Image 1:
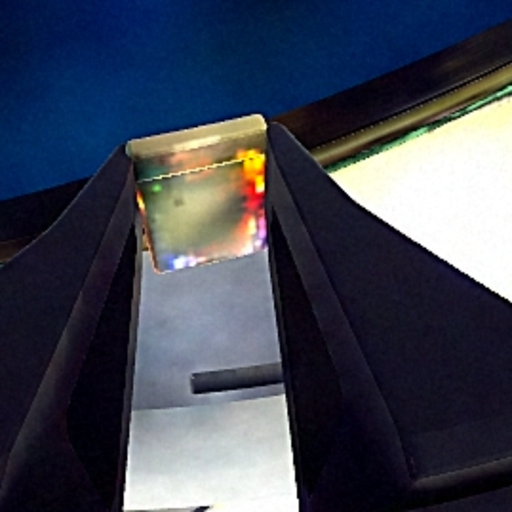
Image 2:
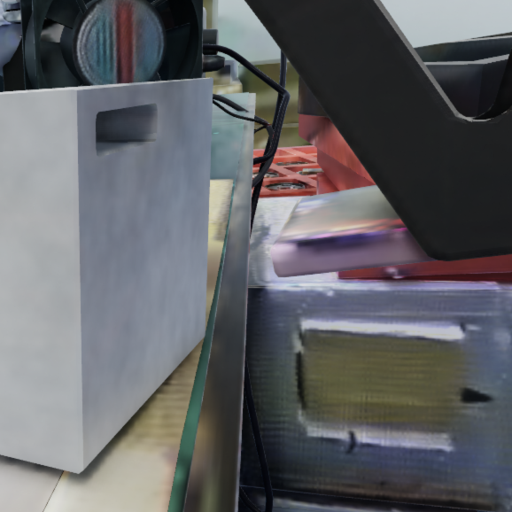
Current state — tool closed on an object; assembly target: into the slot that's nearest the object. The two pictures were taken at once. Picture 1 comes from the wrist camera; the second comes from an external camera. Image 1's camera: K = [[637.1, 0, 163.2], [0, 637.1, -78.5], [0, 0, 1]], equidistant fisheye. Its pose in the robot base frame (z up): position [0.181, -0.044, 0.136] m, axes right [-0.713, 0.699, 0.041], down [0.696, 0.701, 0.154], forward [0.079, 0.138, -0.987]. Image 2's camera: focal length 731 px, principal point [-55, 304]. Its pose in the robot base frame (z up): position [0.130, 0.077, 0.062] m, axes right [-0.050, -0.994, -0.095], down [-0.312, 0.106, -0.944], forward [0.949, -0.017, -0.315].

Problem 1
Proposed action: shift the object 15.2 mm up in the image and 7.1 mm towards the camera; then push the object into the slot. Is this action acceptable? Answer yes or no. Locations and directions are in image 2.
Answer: No. Tilt the object's back end 11.7° down in the image and 2.0° away from the camera, pivoting on its leading end. Roll it 7.6° clockwise, as seen from its back end. Then make that move, and guide it straight in.
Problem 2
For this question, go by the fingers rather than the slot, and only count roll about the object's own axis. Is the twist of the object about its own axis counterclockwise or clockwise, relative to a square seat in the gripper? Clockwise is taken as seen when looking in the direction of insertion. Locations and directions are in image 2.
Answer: Counterclockwise
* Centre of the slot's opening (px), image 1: [253, 376]
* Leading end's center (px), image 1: [213, 255]
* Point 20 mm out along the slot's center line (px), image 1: [246, 310]
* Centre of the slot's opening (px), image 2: [129, 128]
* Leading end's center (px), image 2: [285, 235]
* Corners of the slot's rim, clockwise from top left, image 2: [95, 112], [157, 102], [157, 140], [96, 158]
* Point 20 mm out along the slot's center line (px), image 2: [275, 123]
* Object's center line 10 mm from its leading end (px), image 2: [365, 224]
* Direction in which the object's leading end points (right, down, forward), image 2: [-0.79, 0.10, 0.60]
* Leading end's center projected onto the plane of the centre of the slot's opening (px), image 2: [140, 229]
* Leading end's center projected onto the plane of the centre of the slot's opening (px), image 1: [223, 326]
